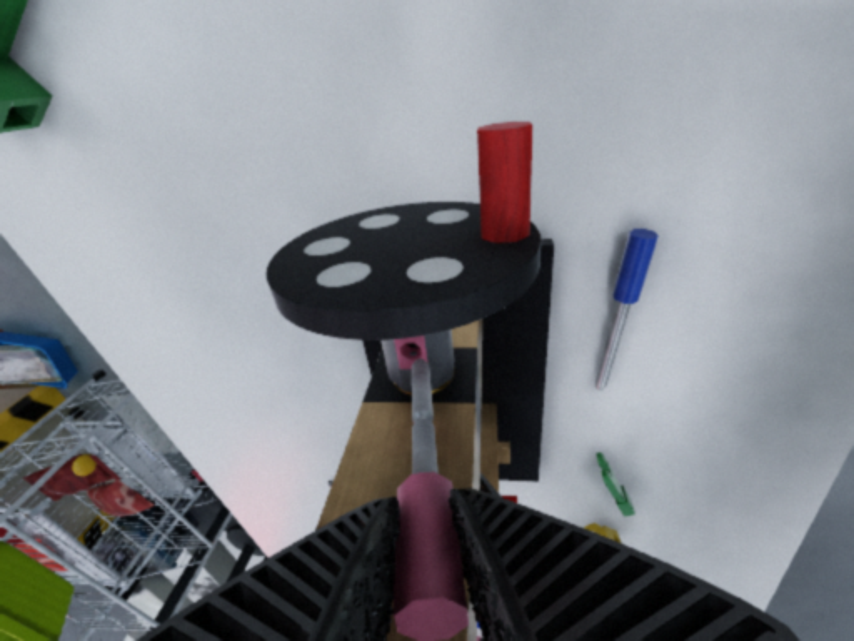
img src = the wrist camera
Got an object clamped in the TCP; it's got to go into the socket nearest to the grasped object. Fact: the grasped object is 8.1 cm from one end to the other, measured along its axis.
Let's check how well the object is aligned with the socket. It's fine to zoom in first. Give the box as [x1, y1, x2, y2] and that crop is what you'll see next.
[320, 320, 490, 490]
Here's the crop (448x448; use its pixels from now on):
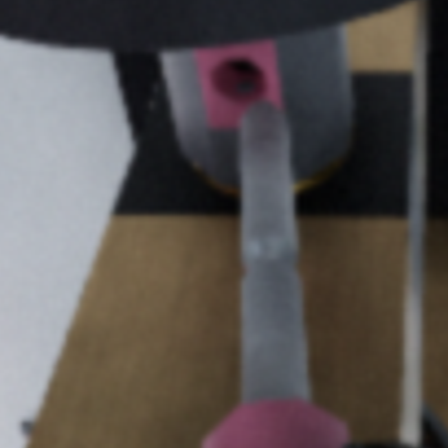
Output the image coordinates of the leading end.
(263, 109)
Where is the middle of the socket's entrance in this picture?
(239, 82)
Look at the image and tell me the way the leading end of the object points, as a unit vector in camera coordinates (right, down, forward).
[-0.04, -0.43, 0.90]
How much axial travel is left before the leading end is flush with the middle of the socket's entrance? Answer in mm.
4.7 mm
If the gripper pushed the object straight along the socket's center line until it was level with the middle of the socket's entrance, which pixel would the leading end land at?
(267, 87)
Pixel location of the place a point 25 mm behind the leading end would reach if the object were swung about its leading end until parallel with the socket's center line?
(231, 250)
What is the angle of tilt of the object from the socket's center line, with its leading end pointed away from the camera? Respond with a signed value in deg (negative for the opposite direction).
10
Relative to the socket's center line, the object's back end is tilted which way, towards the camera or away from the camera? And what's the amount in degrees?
10° towards
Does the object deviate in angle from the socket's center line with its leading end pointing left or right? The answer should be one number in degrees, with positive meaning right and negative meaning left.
-8
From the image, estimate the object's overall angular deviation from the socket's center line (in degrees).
13
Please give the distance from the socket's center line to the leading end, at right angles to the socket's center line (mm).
3.9
